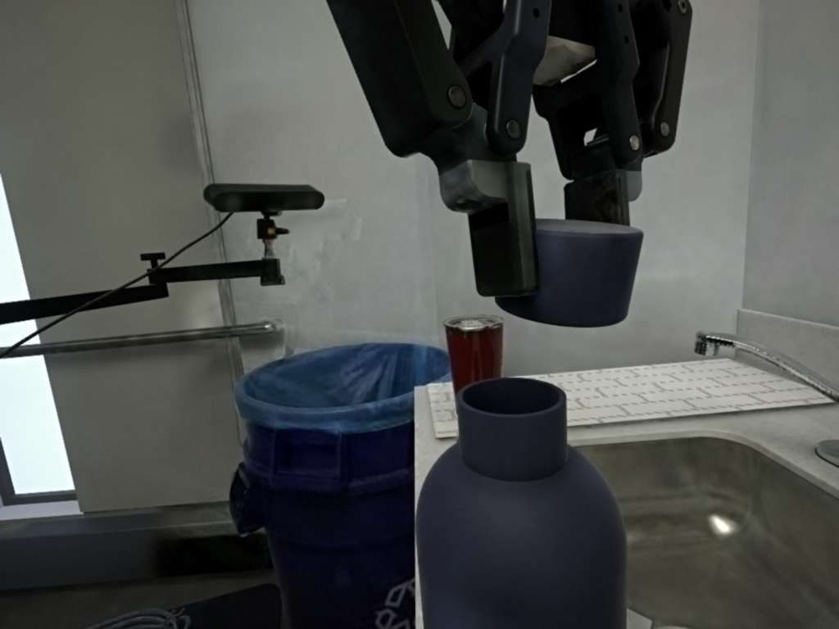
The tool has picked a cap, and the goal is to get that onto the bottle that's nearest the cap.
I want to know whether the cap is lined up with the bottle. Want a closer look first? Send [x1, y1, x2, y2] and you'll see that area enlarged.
[270, 190, 670, 590]
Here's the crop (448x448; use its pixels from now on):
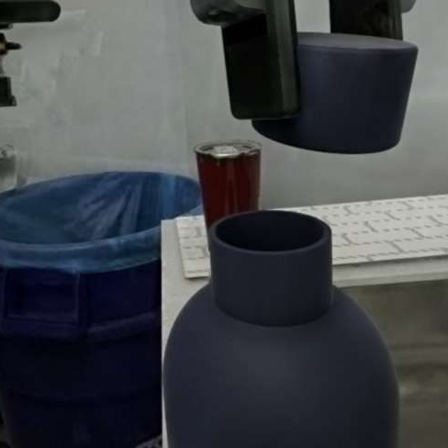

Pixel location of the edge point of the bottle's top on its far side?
(270, 209)

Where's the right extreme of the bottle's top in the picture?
(332, 230)

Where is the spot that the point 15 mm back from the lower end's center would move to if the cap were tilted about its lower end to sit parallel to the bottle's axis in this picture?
(320, 81)

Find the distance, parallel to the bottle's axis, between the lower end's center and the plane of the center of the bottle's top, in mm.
28.5 mm

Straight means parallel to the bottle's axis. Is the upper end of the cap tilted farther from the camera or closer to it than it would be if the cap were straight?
closer

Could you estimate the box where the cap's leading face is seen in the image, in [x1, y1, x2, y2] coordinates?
[250, 112, 399, 155]

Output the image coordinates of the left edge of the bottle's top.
(208, 228)

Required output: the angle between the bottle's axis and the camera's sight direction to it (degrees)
69

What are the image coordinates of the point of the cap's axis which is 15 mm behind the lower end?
(329, 81)

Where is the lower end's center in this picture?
(321, 130)

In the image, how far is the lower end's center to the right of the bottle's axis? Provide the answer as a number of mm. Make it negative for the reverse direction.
16.6

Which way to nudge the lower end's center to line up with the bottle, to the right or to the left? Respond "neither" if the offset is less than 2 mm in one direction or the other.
left

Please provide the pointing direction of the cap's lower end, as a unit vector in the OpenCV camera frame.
[-0.03, 0.95, 0.32]

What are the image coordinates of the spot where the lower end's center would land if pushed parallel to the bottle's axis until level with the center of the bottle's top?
(323, 220)

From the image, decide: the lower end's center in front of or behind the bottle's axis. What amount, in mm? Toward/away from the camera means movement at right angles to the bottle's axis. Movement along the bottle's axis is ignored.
8.5 mm behind

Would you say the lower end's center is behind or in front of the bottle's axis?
behind

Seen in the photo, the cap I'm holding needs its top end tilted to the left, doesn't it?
Yes

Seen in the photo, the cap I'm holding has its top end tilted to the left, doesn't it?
No

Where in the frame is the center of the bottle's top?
(268, 229)
